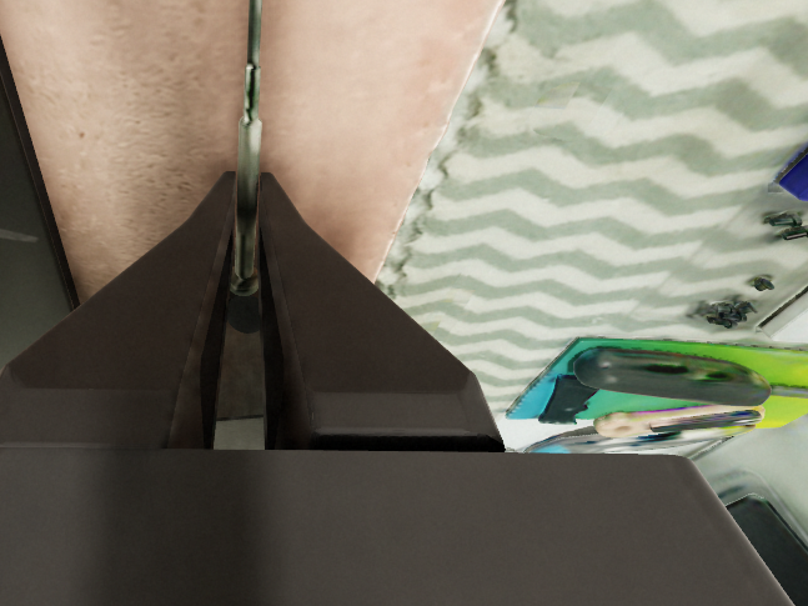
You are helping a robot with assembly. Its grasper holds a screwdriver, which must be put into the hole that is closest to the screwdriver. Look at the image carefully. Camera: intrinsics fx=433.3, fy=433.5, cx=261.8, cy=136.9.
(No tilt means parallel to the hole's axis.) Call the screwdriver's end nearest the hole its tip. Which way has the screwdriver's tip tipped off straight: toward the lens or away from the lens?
Toward the lens, by 3°.

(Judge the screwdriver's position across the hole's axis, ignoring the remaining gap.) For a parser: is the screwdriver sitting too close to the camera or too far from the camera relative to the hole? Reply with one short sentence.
It is too far from the camera.

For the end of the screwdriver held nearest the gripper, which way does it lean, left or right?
left

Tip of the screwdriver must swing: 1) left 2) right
1

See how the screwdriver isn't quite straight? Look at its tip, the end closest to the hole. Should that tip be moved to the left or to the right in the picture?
Left

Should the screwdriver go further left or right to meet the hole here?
right

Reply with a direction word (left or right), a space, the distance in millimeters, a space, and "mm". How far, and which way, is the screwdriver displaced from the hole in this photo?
left 3.5 mm

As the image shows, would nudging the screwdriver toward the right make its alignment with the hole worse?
No
